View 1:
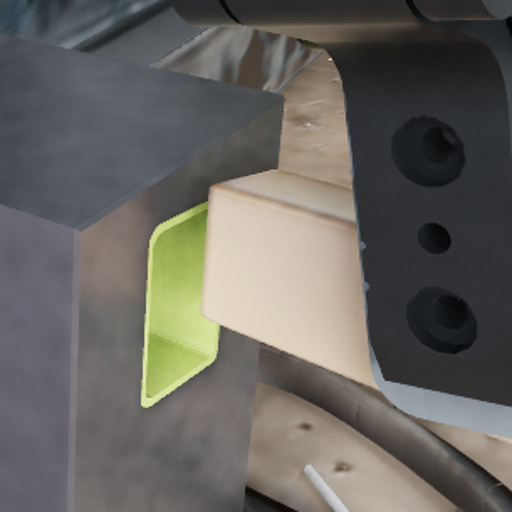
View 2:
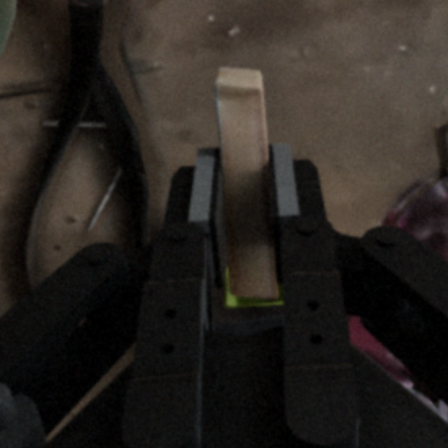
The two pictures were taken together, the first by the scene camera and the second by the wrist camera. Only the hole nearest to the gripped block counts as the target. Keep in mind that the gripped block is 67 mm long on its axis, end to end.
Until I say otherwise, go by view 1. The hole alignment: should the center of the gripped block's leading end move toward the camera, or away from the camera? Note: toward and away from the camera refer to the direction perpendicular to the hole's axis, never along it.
away

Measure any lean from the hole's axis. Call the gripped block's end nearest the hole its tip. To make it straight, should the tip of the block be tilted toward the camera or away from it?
The tip should be tilted 5° toward the camera.

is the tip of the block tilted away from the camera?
yes

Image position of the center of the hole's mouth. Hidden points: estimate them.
(186, 300)

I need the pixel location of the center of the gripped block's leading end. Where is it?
(230, 240)

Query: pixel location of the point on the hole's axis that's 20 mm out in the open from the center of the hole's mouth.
(333, 351)

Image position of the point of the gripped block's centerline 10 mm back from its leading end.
(302, 265)

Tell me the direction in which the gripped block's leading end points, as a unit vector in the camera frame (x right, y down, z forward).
[-0.72, -0.25, 0.65]

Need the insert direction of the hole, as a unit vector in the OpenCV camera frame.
[-0.79, -0.23, 0.57]

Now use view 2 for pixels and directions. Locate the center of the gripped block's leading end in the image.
(255, 285)

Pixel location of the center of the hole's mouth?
(257, 283)

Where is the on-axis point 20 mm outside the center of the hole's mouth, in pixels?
(248, 228)

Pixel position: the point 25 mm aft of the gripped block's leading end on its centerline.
(251, 211)

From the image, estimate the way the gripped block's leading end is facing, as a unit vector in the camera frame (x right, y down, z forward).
[0.04, 0.95, 0.32]

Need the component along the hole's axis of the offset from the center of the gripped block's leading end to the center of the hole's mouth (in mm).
5.4 mm

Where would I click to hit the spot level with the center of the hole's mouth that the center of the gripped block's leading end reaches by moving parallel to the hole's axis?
(258, 300)

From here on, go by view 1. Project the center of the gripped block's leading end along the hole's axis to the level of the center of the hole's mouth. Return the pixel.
(191, 228)
